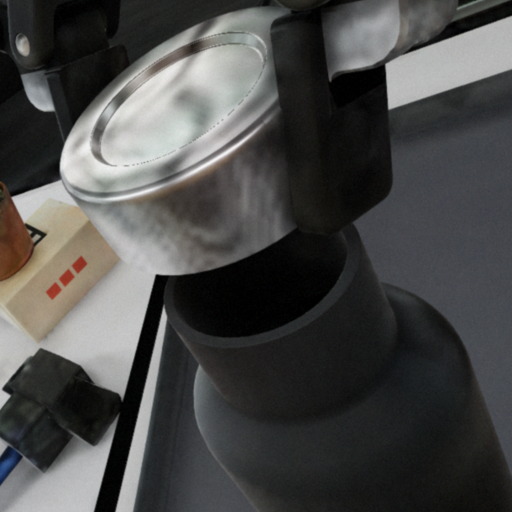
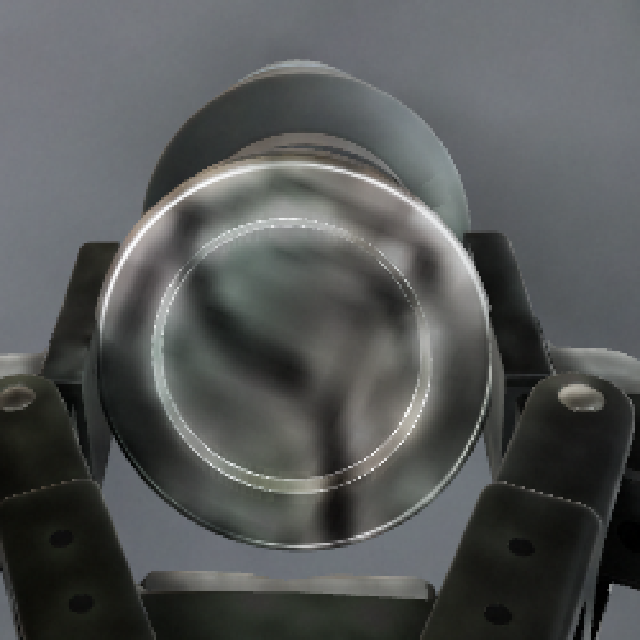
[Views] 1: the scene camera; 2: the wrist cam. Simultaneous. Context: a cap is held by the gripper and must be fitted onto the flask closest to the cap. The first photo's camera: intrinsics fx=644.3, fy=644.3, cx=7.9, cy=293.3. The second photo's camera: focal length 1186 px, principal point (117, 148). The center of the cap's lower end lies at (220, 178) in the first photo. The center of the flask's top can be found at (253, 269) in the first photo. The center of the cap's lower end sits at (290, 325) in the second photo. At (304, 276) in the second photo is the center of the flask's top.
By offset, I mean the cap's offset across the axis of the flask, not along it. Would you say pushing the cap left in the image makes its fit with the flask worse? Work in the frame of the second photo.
Yes
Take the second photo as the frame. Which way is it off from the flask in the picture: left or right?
Left
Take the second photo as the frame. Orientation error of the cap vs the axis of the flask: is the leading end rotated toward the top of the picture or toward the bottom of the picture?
Down
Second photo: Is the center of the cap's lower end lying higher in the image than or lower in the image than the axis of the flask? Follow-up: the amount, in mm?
Lower, 2.3 mm
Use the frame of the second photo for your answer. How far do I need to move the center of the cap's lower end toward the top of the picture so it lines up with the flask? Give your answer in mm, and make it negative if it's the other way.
2.3
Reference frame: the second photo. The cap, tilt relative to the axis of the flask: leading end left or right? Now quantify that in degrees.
0 degrees
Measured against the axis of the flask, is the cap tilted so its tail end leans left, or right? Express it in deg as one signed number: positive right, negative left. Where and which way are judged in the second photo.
0
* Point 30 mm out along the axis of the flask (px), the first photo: (202, 179)
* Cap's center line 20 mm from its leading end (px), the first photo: (179, 110)
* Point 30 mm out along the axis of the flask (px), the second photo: (306, 314)
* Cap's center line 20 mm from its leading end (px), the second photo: (288, 351)
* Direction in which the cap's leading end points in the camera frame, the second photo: [0.15, -0.04, 0.99]
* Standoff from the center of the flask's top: 28.1 mm
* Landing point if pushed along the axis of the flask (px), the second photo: (291, 288)
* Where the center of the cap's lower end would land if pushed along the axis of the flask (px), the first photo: (267, 264)
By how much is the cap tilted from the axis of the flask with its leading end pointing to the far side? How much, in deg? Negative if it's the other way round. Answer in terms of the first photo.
2
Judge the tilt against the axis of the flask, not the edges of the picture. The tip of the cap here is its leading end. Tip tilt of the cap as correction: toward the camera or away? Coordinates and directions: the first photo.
As correction, the tip should be tilted 2° toward the camera.
